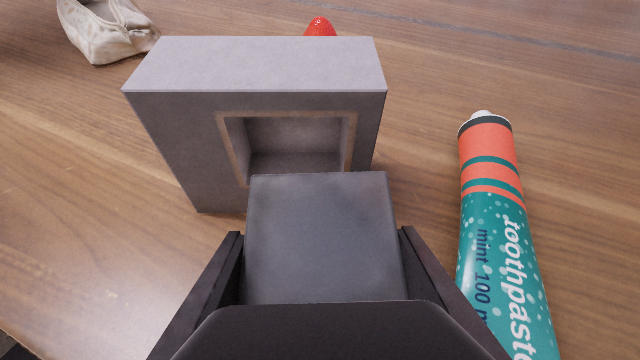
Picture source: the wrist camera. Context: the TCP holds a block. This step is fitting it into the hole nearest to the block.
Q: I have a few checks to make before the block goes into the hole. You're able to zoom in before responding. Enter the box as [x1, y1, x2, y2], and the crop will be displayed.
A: [180, 10, 530, 360]
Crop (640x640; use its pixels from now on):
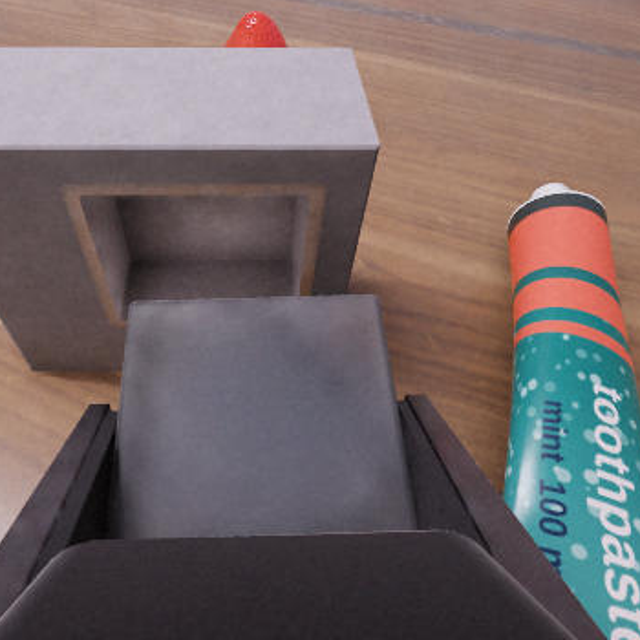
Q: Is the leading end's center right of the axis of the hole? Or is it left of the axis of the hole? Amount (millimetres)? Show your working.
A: Leading end at x=255, y=342, hole at x=202, y=265
Gap along the axis ≈ 23.8 mm
Pushed straight in, it lands at x=254, y=275
Its miss has a component of 52.3 px right
Scale that way ≈ 3.51 px/mm
Offset = 52.3 / 3.51 = 14.9 mm
So: Right, 14.9 mm
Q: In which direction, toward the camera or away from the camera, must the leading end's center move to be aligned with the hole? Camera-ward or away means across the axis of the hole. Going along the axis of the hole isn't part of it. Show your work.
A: Leading end at x=255, y=342, hole at x=202, y=265
Gap along the axis ≈ 23.8 mm
Pushed straight in, it lands at x=254, y=275
Its miss has a component of 7.8 px away from the camera
Scale that way ≈ 2.42 px/mm
Offset = 7.8 / 2.42 = 3.2 mm
So: Toward
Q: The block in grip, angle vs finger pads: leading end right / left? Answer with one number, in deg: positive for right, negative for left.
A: 0
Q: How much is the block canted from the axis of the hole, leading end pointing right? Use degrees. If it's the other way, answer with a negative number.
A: -1
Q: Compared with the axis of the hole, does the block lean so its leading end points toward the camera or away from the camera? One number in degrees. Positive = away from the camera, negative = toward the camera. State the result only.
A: -10
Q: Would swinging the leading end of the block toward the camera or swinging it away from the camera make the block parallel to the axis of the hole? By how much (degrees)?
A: Away, 10 deg
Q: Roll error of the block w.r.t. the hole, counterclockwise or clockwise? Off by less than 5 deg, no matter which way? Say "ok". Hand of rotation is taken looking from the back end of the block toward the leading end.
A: ok
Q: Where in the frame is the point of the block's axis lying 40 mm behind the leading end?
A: x=260, y=506
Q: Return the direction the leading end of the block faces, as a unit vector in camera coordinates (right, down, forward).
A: [-0.03, -0.87, 0.49]
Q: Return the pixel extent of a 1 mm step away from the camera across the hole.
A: 2.5
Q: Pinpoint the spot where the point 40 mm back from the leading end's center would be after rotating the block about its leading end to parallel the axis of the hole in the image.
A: x=258, y=498
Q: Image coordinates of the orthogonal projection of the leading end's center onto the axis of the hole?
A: x=197, y=333
